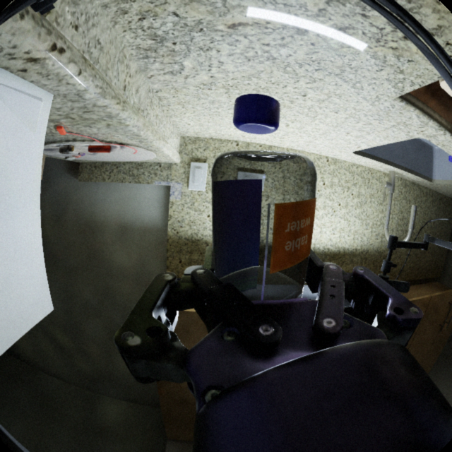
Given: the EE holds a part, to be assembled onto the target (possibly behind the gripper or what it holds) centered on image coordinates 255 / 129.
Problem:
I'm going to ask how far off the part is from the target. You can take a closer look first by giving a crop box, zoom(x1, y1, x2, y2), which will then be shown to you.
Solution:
zoom(160, 100, 360, 300)
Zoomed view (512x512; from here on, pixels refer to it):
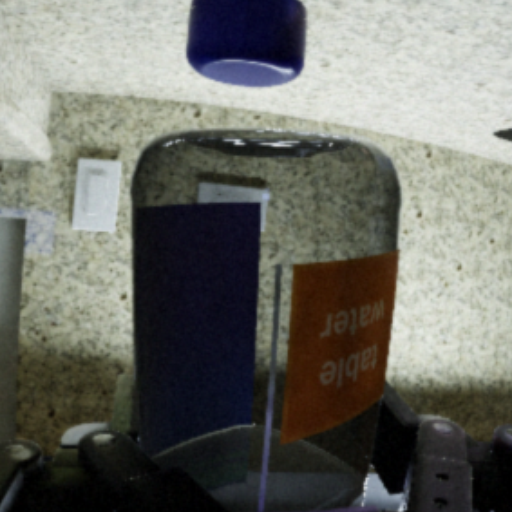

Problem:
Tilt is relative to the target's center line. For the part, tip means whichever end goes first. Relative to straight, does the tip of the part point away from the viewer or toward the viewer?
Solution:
toward

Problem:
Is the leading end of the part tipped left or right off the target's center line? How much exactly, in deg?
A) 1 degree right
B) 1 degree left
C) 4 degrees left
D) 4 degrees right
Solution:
C

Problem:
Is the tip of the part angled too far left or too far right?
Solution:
Too far left

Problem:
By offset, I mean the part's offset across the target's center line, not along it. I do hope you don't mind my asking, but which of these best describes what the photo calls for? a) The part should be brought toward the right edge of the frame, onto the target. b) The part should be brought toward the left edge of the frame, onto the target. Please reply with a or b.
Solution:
b

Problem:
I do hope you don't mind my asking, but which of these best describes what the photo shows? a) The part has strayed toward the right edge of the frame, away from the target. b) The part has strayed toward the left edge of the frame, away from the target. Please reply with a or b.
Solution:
a

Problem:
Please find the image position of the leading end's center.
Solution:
(268, 133)

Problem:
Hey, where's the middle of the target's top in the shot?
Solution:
(243, 75)

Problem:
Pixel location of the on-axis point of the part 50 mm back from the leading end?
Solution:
(262, 324)

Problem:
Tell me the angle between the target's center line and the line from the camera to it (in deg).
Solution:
73 degrees

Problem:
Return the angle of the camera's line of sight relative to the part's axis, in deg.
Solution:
87 degrees

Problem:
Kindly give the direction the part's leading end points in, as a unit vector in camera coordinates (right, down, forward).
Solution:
[0.00, -0.96, -0.29]

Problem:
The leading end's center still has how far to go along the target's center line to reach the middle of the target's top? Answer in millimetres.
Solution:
15.2 mm

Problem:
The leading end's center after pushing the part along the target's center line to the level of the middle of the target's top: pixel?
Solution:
(273, 77)
